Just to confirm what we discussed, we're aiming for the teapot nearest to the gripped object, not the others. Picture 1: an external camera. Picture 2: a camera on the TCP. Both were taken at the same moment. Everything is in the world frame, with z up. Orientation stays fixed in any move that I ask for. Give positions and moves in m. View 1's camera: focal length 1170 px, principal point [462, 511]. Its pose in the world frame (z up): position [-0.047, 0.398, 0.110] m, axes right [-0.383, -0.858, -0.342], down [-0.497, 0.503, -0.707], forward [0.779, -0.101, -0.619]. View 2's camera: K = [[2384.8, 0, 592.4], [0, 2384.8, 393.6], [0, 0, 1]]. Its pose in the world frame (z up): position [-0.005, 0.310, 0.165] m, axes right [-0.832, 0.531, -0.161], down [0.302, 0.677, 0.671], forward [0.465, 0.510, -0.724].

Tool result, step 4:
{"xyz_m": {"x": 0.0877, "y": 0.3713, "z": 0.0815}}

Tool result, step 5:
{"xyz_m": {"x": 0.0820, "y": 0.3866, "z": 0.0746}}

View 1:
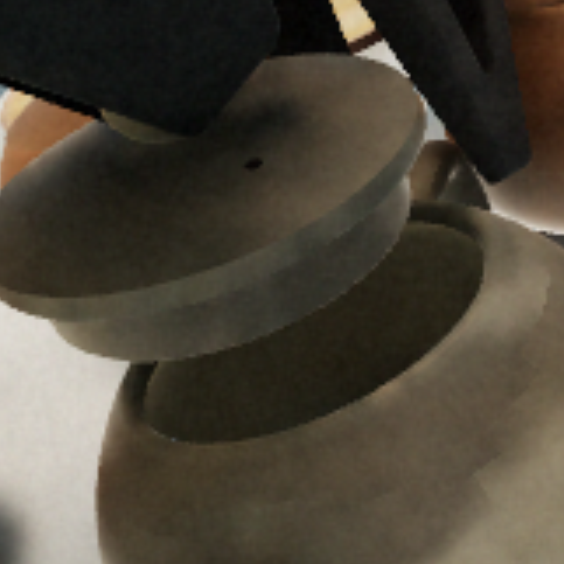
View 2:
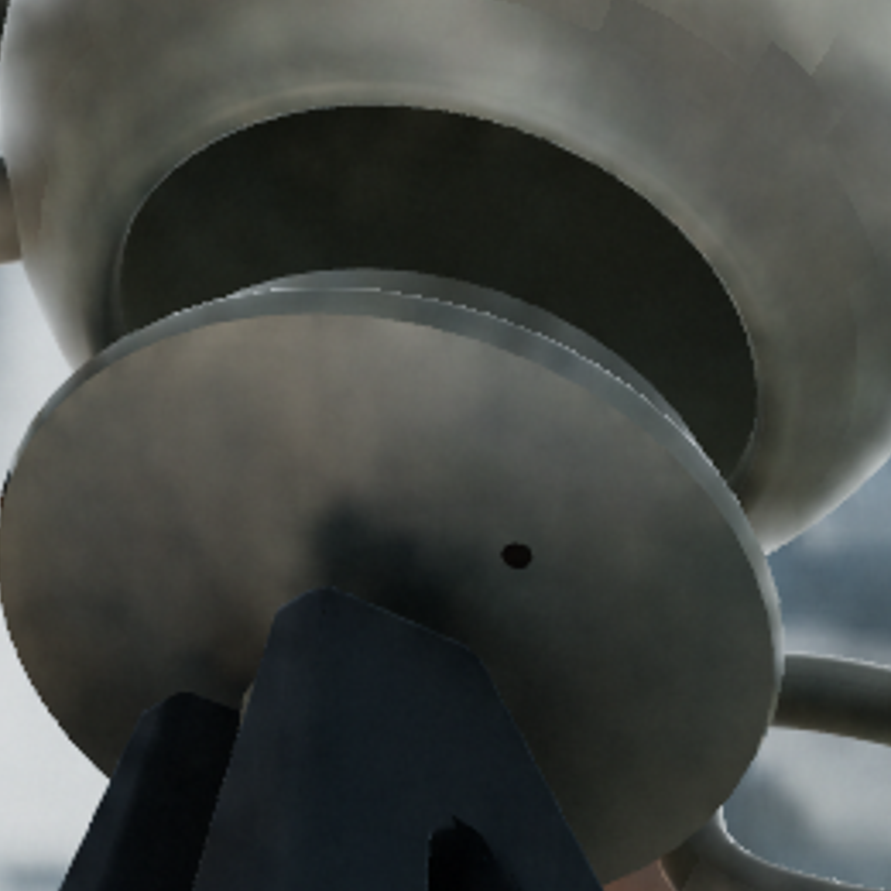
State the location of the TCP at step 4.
{"x": 0.0877, "y": 0.3713, "z": 0.0815}
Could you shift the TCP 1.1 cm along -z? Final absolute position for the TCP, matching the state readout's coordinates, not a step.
{"x": 0.0820, "y": 0.3866, "z": 0.0636}
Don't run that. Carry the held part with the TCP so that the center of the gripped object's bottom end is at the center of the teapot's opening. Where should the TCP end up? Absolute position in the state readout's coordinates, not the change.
{"x": 0.0808, "y": 0.3825, "z": 0.0632}
